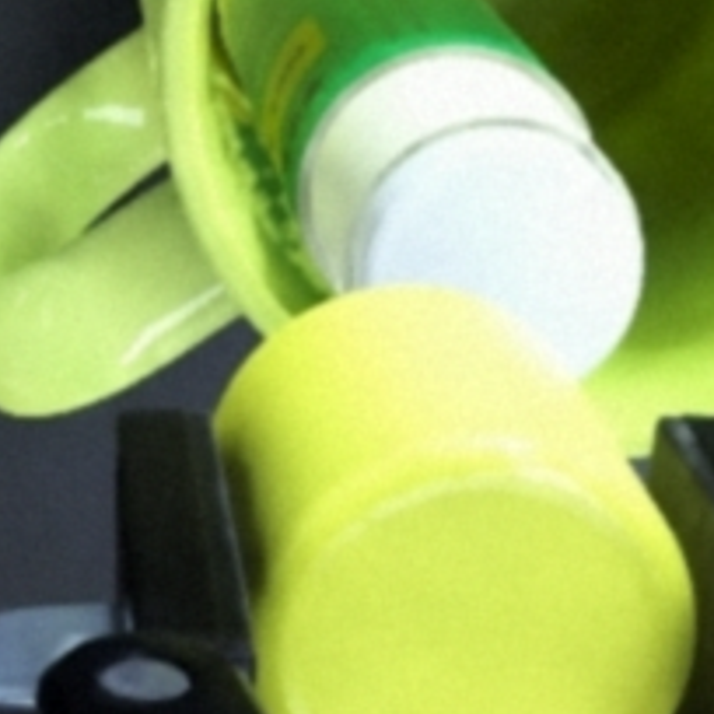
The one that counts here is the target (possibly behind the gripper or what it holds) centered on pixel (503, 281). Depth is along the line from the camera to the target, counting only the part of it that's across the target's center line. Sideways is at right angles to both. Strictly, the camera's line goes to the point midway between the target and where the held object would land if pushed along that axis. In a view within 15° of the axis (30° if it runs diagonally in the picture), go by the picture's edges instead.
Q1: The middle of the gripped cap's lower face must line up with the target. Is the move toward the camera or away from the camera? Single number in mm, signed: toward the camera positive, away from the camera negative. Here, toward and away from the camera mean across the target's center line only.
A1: 0
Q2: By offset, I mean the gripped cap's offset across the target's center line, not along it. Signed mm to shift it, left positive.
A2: -15 mm
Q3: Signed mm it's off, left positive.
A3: 15 mm
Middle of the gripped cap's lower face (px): (398, 467)
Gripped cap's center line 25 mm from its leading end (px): (460, 620)
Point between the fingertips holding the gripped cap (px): (418, 529)
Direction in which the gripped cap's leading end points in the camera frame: [-0.01, -0.29, 0.96]
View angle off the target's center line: 24°
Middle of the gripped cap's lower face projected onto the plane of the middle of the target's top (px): (354, 355)
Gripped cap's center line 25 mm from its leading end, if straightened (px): (460, 626)
